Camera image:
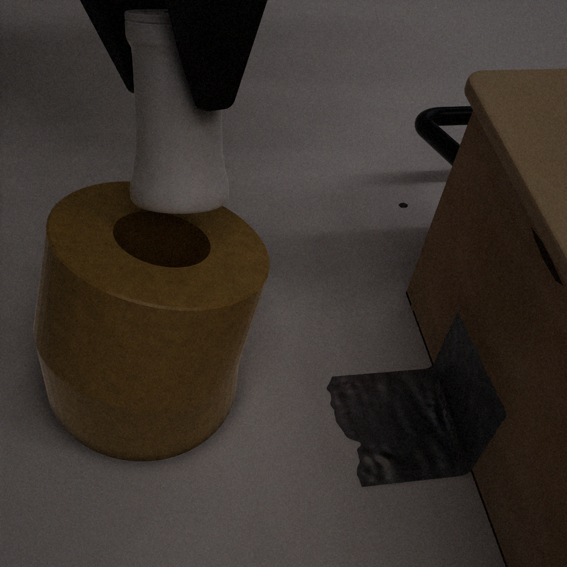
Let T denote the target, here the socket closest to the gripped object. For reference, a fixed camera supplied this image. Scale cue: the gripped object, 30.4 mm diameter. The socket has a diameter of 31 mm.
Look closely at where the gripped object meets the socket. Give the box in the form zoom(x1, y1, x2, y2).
zoom(60, 30, 370, 340)
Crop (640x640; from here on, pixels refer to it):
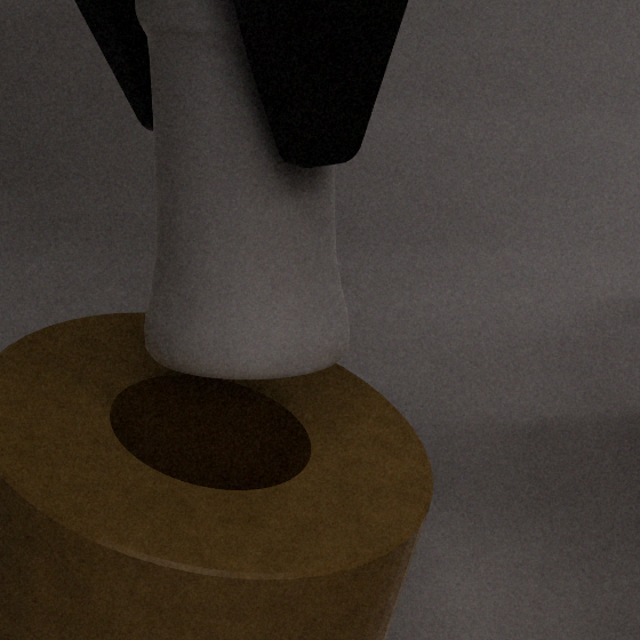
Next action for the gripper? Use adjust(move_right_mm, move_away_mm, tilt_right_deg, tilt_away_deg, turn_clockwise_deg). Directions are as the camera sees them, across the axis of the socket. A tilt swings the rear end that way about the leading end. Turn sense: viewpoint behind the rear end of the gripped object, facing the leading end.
adjust(-2.6, -2.7, 13, -13, 0)
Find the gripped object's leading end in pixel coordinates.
(248, 353)
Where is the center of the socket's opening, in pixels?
(212, 430)
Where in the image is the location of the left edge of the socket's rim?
(111, 406)
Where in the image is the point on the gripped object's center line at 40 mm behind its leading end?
(243, 79)
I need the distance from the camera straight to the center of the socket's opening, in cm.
24.7 cm
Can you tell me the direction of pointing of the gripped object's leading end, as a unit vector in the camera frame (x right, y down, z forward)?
[-0.04, 0.92, 0.38]
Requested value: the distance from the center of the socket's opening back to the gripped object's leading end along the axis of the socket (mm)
13.1 mm
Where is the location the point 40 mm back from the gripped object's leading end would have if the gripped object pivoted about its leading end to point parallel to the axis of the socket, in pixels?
(306, 104)
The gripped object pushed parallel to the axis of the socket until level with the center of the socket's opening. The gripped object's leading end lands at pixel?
(231, 424)
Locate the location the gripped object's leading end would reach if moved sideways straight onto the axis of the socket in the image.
(228, 357)
